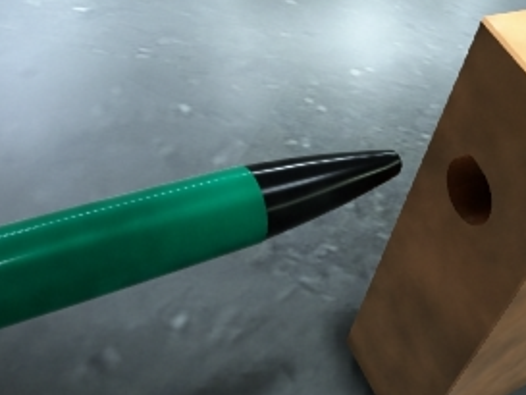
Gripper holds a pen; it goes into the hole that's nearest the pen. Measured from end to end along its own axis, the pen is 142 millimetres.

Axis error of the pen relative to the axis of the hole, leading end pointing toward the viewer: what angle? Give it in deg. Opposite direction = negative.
-3
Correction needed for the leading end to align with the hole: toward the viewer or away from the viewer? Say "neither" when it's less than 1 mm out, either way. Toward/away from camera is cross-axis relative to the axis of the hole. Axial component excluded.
toward
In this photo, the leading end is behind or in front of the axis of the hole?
behind
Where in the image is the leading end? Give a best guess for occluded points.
(395, 161)
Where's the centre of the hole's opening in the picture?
(468, 189)
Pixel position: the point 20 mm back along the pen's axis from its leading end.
(265, 199)
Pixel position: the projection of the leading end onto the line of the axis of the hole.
(415, 207)
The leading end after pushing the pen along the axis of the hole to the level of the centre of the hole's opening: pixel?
(448, 146)
